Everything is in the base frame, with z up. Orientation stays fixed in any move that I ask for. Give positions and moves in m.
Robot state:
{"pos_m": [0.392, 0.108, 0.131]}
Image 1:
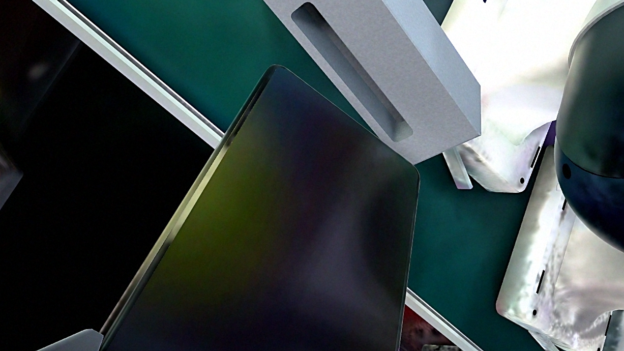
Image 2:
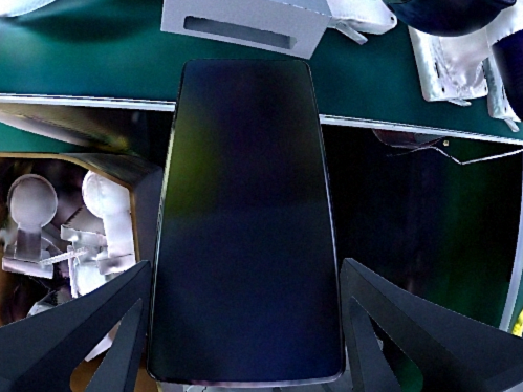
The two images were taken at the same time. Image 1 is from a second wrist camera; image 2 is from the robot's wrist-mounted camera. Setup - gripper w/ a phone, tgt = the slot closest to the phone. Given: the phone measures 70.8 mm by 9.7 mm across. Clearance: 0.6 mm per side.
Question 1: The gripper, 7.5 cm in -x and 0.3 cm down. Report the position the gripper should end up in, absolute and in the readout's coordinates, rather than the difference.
[0.317, 0.108, 0.128]
